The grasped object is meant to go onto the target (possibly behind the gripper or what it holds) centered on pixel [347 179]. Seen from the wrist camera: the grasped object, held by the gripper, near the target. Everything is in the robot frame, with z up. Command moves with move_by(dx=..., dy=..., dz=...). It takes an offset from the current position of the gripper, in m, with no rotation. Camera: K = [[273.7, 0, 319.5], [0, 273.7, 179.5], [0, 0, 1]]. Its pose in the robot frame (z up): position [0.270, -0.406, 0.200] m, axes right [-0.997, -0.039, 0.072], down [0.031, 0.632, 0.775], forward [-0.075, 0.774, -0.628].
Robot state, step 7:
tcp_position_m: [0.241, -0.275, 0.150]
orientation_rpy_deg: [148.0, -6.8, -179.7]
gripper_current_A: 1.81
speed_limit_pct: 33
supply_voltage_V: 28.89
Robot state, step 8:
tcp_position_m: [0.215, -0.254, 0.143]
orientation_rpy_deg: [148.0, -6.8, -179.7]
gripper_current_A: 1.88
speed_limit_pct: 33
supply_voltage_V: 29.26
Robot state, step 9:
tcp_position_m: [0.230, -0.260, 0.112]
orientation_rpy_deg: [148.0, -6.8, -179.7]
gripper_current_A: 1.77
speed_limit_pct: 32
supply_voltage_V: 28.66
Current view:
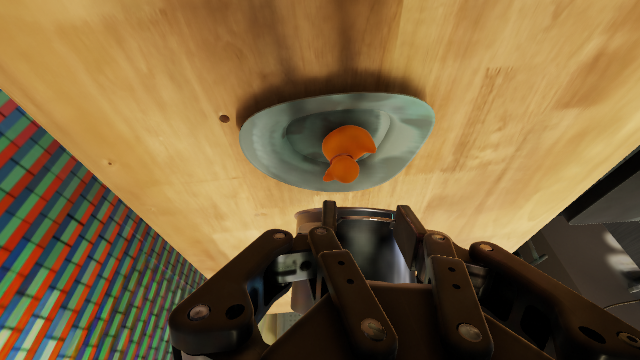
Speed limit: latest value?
32%
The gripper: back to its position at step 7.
move_by(dx=0.011, dy=-0.015, dz=0.038)
